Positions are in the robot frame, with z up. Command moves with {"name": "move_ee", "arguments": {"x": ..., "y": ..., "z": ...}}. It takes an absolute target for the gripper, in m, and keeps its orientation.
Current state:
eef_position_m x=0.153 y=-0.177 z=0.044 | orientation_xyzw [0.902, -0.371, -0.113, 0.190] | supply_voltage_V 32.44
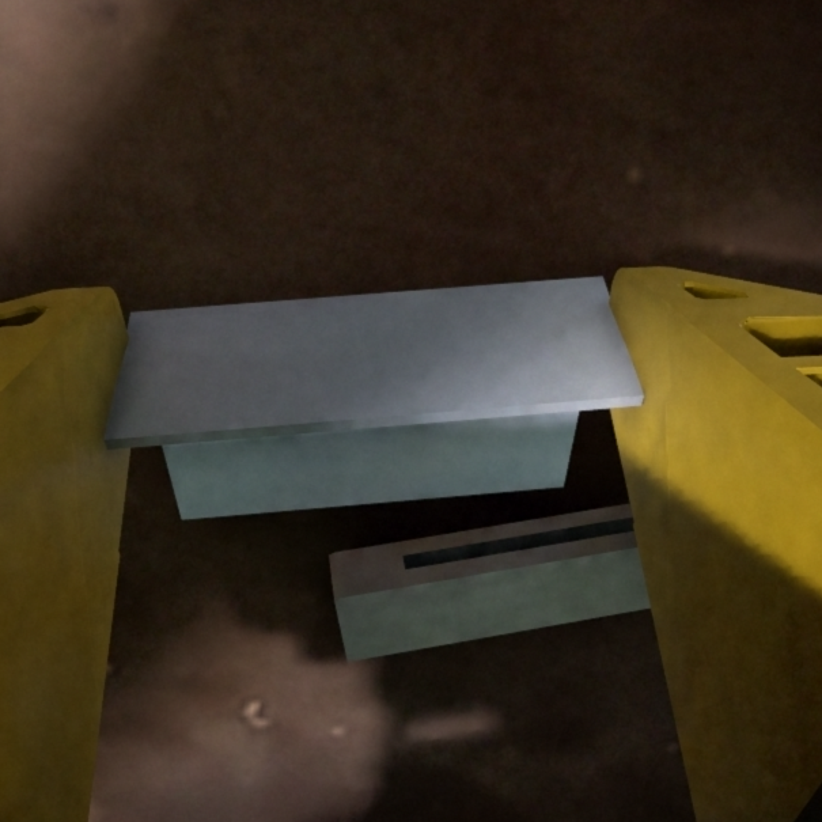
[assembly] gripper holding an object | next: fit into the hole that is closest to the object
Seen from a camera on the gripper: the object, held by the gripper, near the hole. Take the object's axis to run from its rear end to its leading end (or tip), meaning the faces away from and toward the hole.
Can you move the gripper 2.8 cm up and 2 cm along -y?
{"name": "move_ee", "arguments": {"x": 0.153, "y": -0.197, "z": 0.072}}
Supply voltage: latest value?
32.44 V
